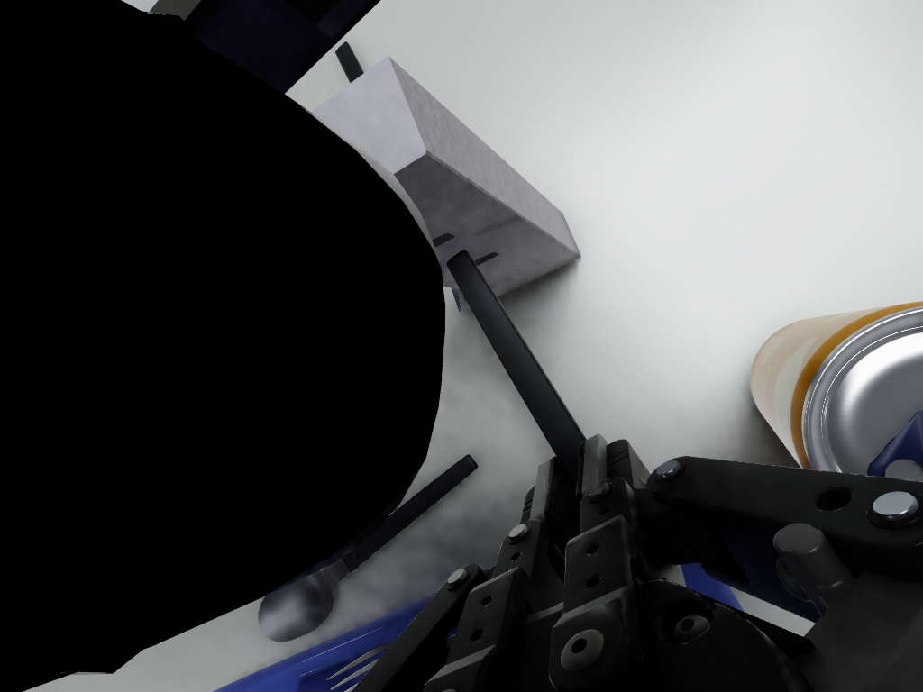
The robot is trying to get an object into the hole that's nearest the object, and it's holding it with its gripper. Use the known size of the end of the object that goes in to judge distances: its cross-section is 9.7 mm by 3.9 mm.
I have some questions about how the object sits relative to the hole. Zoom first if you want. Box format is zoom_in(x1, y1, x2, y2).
zoom_in(350, 210, 530, 390)
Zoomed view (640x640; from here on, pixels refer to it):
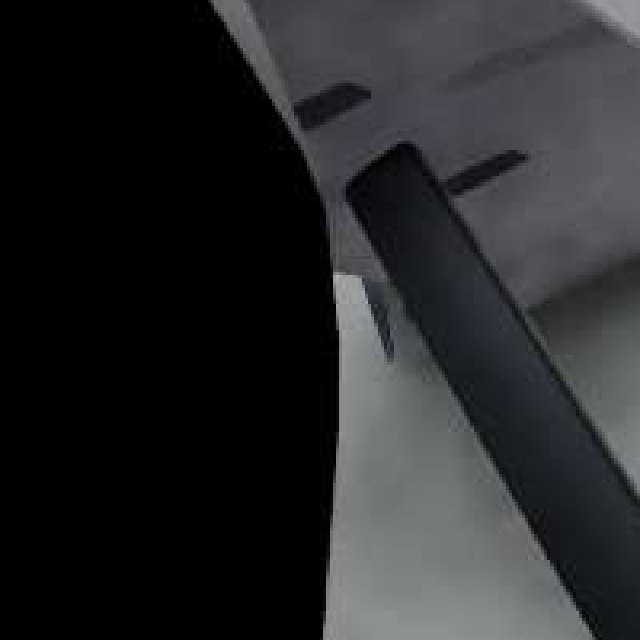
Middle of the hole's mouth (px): (298, 120)
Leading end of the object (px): (375, 161)
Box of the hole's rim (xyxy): [228, 82, 372, 157]
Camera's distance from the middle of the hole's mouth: 19.2 cm
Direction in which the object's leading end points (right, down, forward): [-0.49, -0.85, 0.17]
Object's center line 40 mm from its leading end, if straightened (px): (527, 541)
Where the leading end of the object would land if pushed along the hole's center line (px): (355, 110)
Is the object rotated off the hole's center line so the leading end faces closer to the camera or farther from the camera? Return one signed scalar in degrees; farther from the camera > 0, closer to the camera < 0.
+2
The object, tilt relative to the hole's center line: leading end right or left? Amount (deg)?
Left, 8°
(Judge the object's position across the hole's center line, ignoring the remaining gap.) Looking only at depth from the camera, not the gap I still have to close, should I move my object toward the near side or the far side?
Toward the near side.
